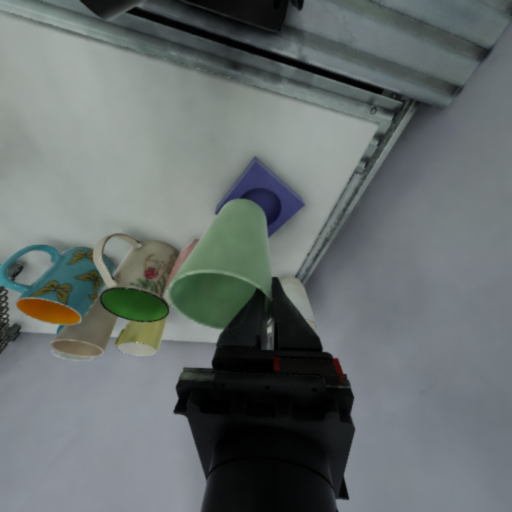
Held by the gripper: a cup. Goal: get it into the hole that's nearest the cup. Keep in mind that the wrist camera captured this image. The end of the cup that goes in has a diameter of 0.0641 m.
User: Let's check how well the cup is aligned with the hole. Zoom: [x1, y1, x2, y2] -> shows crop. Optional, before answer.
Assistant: [90, 120, 300, 330]
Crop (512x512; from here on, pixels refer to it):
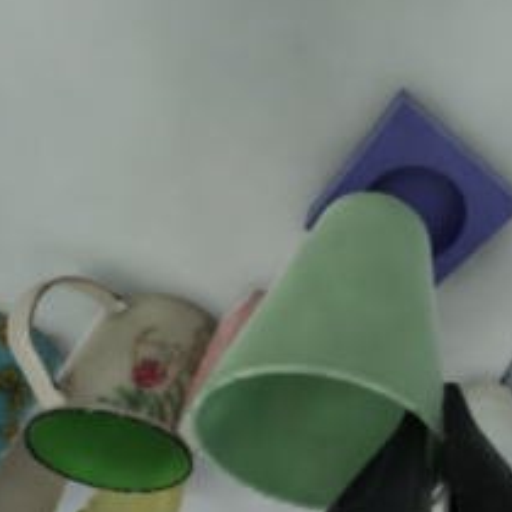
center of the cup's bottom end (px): (373, 242)
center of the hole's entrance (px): (412, 218)
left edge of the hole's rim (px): (357, 219)
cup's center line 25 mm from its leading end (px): (366, 270)
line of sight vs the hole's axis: 30°
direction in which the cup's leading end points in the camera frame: [0.10, -0.69, 0.72]
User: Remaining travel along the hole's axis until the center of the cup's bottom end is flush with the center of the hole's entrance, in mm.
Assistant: Hard to tell from this far: roughly 21 to 52 mm. A closer look would settle it.
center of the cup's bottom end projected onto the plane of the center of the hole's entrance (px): (374, 200)
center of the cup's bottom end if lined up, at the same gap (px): (415, 260)
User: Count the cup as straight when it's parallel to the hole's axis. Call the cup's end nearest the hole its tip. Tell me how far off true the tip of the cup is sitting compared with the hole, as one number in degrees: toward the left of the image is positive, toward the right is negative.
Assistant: -7°
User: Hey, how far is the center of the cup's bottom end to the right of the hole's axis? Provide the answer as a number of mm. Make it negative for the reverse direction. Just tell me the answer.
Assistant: -22.7
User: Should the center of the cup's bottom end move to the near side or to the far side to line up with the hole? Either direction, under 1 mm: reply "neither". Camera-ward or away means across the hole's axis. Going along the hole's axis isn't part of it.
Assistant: far side
